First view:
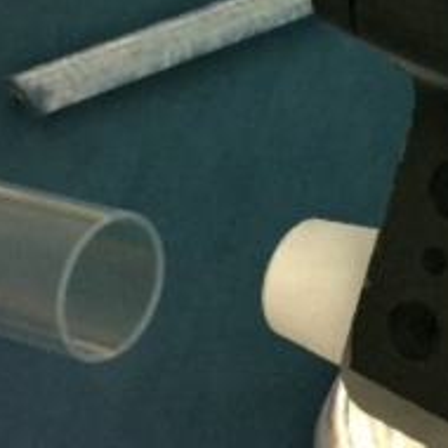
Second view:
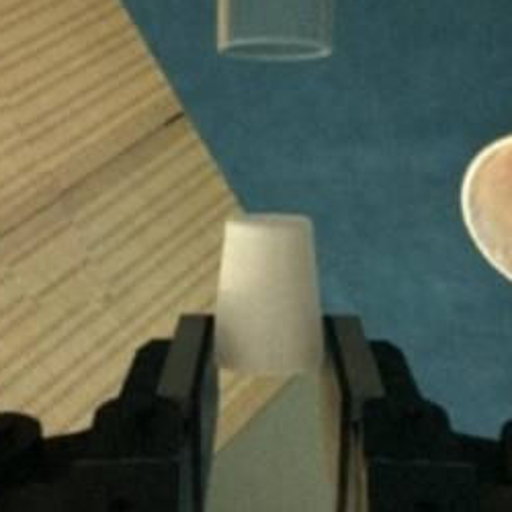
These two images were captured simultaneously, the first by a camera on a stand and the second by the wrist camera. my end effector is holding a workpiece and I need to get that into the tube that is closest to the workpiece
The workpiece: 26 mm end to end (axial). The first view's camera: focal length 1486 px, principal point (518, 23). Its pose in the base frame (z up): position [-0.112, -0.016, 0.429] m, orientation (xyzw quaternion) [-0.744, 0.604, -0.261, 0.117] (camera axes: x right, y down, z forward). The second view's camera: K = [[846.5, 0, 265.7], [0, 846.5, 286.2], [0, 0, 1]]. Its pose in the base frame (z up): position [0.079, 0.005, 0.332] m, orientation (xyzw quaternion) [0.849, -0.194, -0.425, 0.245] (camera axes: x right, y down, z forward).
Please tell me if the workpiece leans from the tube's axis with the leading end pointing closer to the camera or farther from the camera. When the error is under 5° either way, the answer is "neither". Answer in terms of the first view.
neither
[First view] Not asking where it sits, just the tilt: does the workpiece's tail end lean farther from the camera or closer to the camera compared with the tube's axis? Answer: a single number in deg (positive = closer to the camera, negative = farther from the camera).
-2
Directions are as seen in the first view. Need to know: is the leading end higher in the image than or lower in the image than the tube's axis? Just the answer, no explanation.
higher
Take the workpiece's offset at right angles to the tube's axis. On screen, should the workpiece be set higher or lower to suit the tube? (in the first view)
lower
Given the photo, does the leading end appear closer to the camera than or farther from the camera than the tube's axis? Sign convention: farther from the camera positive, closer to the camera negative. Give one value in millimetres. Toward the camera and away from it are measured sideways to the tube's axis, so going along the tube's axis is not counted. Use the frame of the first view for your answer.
-3.3
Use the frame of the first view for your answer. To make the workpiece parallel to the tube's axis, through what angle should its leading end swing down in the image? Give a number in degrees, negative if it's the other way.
4
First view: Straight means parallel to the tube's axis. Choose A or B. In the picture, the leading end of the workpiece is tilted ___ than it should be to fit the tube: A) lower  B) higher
B
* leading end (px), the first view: (295, 274)
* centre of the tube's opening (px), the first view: (115, 287)
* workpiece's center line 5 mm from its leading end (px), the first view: (328, 285)
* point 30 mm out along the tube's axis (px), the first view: (294, 335)
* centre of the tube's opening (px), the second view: (275, 52)
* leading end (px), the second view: (269, 218)
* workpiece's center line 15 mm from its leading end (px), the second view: (268, 300)
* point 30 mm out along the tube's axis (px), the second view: (272, 217)
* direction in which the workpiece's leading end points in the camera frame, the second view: [0.01, -0.98, -0.19]
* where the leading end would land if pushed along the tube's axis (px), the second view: (271, 45)
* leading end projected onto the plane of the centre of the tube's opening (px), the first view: (117, 230)
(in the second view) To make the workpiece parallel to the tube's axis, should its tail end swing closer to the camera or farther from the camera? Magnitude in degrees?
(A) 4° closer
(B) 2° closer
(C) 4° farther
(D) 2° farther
A
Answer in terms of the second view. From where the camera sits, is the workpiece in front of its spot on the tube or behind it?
in front
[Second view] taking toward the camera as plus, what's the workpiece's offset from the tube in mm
+8.2 mm
